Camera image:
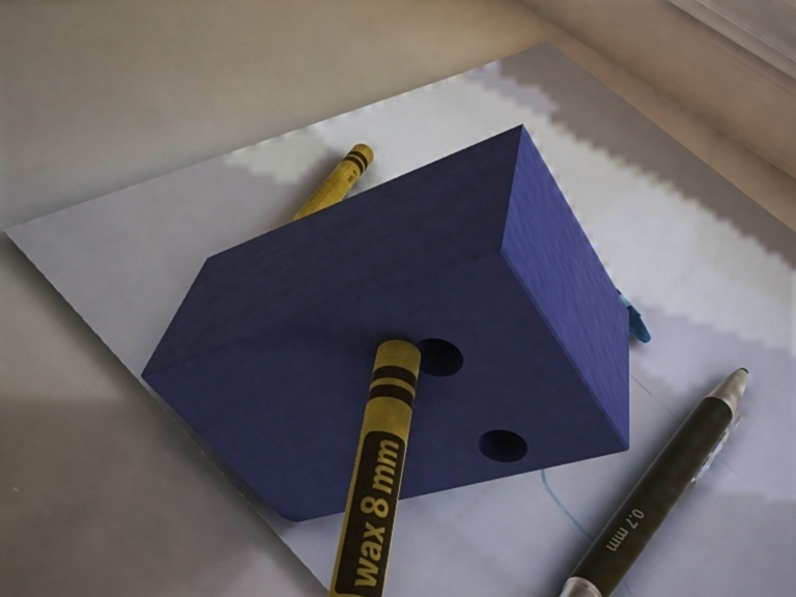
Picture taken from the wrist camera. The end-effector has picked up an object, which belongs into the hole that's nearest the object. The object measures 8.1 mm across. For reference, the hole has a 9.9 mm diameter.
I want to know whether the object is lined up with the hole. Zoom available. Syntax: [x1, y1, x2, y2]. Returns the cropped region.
[260, 260, 500, 500]
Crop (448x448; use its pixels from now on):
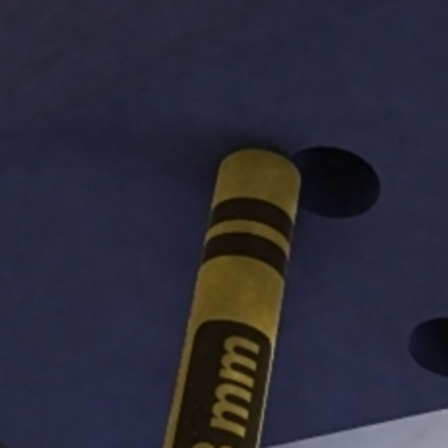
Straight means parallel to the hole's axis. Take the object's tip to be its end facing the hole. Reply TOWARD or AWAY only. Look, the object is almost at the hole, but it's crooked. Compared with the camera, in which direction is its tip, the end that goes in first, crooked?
TOWARD
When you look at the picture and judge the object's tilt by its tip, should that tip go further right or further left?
The tip should go further right.
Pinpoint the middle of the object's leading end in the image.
(260, 172)
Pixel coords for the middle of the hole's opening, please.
(330, 183)
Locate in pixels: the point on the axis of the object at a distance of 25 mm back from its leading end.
(220, 395)
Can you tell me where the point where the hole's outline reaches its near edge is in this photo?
(340, 148)
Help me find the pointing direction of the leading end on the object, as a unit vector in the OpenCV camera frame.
[0.14, -0.75, 0.64]
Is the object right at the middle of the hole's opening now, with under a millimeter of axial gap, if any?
yes
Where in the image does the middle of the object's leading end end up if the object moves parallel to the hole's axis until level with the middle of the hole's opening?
(262, 167)
